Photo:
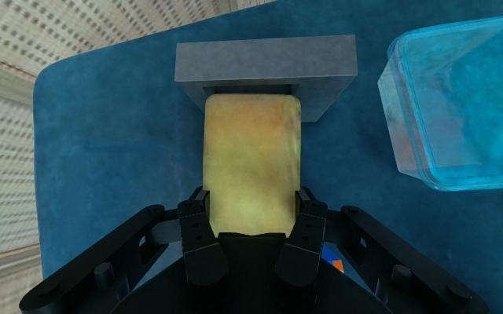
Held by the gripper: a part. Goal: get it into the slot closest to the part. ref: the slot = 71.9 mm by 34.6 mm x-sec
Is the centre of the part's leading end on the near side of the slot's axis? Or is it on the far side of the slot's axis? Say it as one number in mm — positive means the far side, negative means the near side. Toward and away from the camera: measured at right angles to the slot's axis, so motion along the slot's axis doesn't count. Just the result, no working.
-0.4
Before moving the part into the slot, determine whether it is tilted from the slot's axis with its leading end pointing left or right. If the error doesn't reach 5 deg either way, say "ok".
ok
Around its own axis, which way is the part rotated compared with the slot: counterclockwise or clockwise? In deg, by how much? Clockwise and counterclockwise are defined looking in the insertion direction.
4 deg clockwise
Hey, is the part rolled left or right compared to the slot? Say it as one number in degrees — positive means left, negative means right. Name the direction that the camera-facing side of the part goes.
-4
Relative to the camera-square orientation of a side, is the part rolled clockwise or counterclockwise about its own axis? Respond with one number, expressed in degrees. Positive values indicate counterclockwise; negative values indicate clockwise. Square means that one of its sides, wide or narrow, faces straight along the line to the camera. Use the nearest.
0
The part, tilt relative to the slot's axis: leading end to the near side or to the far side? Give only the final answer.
near side
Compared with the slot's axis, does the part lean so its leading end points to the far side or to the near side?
near side
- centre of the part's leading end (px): (252, 101)
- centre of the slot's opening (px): (251, 96)
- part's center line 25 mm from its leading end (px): (252, 131)
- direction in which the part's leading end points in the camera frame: [0.01, -1.00, 0.07]
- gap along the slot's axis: 4.4 mm
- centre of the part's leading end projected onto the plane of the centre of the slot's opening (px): (252, 95)
